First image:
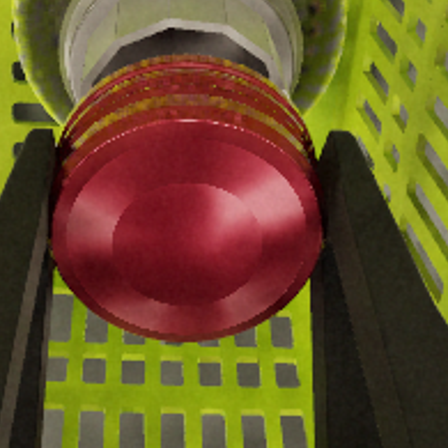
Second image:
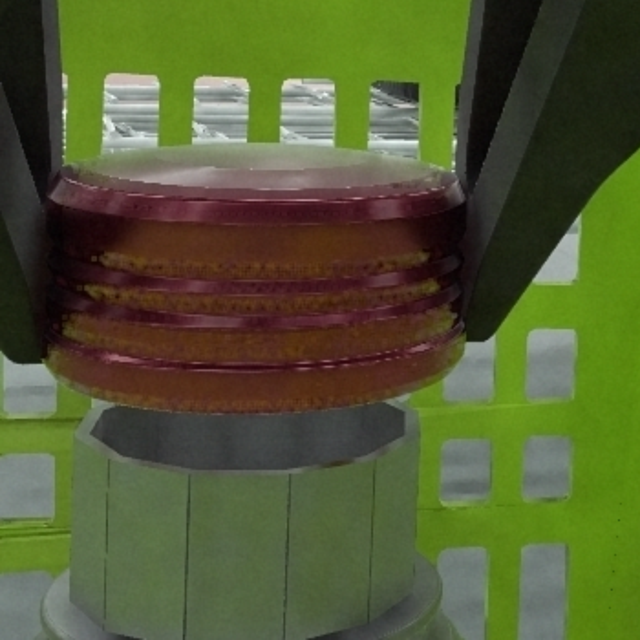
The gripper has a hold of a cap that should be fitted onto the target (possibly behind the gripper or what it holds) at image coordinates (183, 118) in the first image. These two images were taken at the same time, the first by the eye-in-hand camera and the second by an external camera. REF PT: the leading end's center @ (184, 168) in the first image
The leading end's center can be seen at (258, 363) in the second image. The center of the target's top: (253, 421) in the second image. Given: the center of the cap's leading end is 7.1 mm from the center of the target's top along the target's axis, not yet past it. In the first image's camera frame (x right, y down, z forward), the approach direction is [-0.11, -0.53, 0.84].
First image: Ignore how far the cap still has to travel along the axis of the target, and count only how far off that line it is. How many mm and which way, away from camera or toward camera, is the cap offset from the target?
5 mm away from the camera.
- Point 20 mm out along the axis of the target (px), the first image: (186, 188)
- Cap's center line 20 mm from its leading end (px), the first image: (187, 247)
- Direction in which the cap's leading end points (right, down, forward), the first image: [-0.11, -0.54, 0.84]
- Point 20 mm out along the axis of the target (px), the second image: (259, 222)
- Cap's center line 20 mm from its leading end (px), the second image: (265, 156)
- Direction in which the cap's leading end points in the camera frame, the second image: [-0.06, 0.99, 0.10]
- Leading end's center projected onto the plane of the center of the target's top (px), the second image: (255, 435)
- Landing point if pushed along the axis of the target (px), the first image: (183, 144)
